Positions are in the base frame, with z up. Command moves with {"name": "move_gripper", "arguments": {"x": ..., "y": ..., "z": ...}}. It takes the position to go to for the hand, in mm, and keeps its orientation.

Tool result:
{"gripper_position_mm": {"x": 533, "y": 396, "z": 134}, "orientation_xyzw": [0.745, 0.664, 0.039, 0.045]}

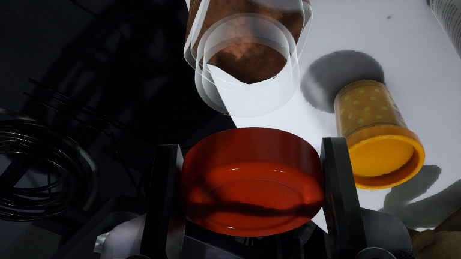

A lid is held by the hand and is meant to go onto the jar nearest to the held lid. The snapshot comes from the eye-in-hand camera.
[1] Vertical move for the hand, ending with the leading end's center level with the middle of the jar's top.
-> {"name": "move_gripper", "arguments": {"x": 533, "y": 396, "z": 99}}
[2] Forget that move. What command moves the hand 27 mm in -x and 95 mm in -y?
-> {"name": "move_gripper", "arguments": {"x": 506, "y": 301, "z": 134}}
